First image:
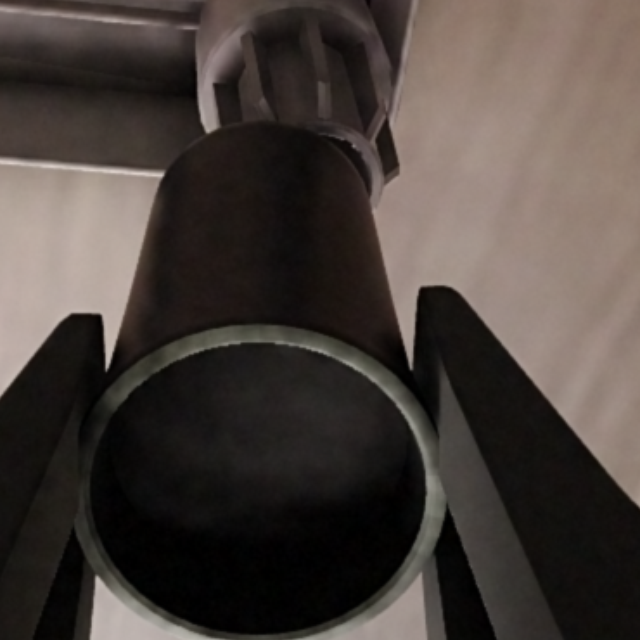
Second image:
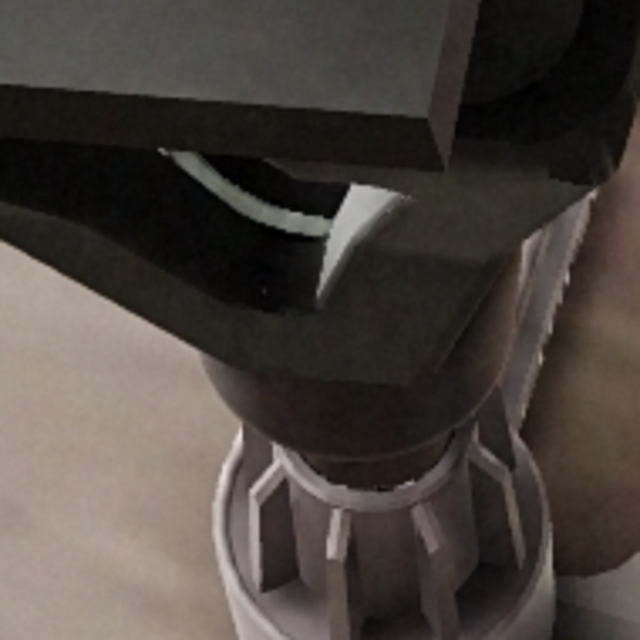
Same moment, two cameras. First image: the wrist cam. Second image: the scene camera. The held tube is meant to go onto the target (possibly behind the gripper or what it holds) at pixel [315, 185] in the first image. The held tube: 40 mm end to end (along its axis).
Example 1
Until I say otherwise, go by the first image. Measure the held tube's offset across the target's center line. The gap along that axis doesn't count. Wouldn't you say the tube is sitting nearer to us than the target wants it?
No
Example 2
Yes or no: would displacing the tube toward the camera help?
Yes
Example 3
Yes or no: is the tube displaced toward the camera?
No
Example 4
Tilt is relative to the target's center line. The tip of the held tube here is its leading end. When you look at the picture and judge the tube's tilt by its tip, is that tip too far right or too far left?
The tip is too far right.
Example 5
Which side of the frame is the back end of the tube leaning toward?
Left
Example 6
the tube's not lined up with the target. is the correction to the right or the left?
to the right
